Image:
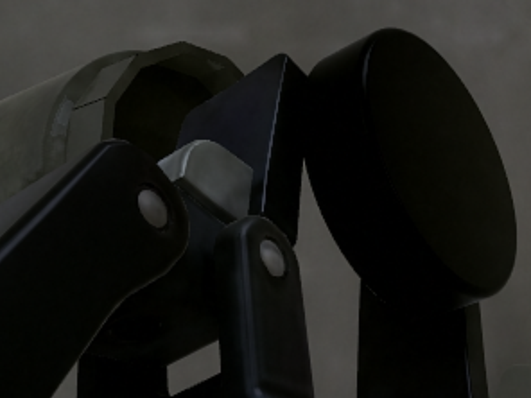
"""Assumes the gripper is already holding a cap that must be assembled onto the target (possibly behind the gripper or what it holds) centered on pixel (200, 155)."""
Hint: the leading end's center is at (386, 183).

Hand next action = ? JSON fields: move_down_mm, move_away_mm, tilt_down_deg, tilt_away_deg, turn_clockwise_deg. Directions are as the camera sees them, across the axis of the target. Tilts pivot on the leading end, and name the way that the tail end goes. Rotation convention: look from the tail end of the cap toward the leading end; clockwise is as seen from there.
{"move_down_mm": -11.6, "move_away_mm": -13.3, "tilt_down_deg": 10, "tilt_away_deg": -12, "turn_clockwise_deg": 0}
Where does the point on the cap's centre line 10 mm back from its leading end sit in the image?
(438, 161)
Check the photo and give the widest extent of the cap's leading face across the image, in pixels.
281 px
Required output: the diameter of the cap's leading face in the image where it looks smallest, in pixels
130 px
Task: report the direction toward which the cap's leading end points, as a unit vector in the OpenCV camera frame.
[-0.81, 0.37, 0.46]
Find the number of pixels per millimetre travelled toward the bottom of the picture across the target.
5.9
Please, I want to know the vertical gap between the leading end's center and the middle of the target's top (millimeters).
28 mm
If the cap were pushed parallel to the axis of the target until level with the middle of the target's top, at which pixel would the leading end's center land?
(270, 206)
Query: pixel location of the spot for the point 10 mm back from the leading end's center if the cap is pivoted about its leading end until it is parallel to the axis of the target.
(435, 173)
